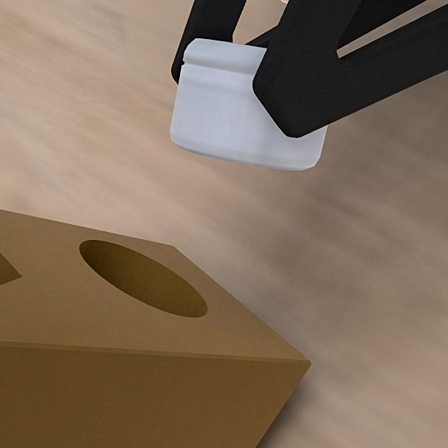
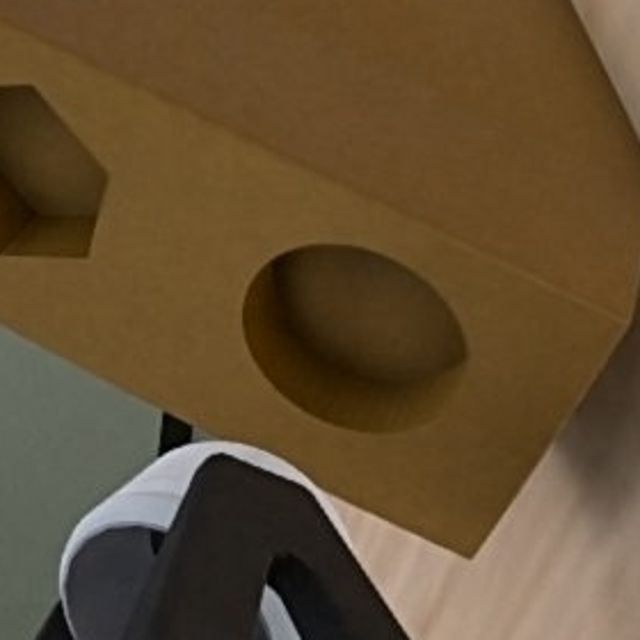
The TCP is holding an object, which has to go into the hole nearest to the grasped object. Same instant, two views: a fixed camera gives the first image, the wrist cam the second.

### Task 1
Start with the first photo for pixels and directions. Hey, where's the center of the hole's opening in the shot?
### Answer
(144, 277)
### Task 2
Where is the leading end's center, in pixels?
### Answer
(241, 156)
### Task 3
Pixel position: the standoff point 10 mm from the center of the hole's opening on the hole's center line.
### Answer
(163, 241)
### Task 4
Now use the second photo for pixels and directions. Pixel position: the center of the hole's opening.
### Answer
(352, 343)
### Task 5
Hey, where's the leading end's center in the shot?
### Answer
(247, 547)
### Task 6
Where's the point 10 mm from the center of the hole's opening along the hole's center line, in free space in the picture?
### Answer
(330, 385)
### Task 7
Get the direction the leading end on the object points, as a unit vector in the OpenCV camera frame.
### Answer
[0.42, -0.18, 0.89]
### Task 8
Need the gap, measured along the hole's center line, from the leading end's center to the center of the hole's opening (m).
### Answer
0.0360
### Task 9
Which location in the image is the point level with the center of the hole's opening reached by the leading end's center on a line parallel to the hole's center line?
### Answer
(334, 380)
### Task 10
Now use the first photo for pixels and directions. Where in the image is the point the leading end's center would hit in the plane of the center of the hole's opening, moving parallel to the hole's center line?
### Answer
(164, 295)
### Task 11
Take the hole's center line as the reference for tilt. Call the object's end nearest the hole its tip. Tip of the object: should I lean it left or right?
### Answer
Left.
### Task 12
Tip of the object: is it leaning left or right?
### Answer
Right.
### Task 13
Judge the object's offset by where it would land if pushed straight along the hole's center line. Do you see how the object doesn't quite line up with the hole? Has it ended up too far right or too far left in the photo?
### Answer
It's ended up too far right.
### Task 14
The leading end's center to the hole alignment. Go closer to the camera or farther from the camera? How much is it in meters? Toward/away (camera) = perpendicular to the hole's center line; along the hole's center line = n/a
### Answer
0.0053 m farther
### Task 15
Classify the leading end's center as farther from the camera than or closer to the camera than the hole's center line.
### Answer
Closer
